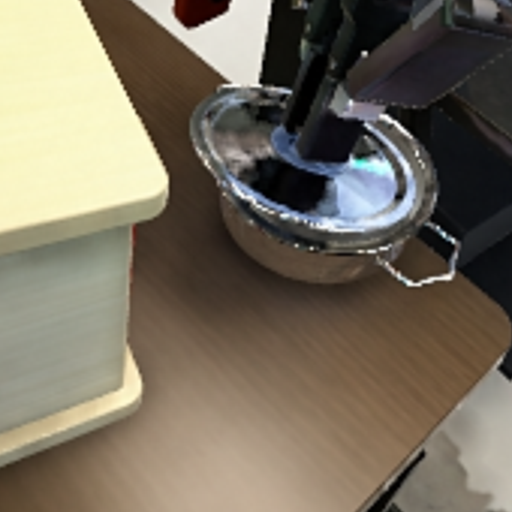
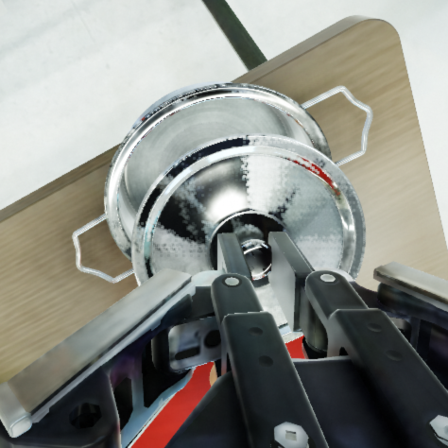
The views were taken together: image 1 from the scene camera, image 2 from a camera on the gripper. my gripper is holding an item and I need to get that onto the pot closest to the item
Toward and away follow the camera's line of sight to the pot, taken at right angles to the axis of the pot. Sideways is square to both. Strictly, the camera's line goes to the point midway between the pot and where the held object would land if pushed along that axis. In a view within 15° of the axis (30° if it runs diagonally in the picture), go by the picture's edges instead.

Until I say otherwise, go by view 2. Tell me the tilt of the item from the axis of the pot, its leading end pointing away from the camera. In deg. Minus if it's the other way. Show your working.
If it were straight, the item would be seen about 41° from end-on
It's seen about 27° from end-on
Its back end leans 41 - 27 = 14° toward the camera, so its leading end points away from the camera
=> +14
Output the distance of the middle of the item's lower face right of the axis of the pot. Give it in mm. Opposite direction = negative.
+0.9
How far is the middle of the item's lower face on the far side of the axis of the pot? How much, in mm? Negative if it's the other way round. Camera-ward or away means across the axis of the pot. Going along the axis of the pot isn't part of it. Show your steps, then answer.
View 2: leading end at (248, 248), pot at (222, 199)
View 1: leading end at (307, 155), pot at (329, 164)
Let g be the gap along the axis, d the offset away from view 2's camera, and s the offset to the right in view 2
s ≈ 0.9 mm
In view 2 it looks 22.8 mm out along the axis: 0.55 g + 0.83 d = 22.8
In view 1 it looks 1.0 mm out along the axis: 0.73 g - 0.54 d - 0.41 s = 1.0
Solving: g = 14.9 mm, d = 17.6 mm
=> +17.6
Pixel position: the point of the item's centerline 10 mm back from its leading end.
(253, 258)
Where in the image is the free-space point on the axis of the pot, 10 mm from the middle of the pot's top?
(228, 211)
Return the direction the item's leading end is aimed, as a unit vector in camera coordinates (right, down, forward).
[-0.04, -0.27, 0.96]
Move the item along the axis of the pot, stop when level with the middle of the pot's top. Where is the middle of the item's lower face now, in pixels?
(238, 228)
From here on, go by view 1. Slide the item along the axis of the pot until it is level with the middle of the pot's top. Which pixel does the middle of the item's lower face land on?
(301, 180)
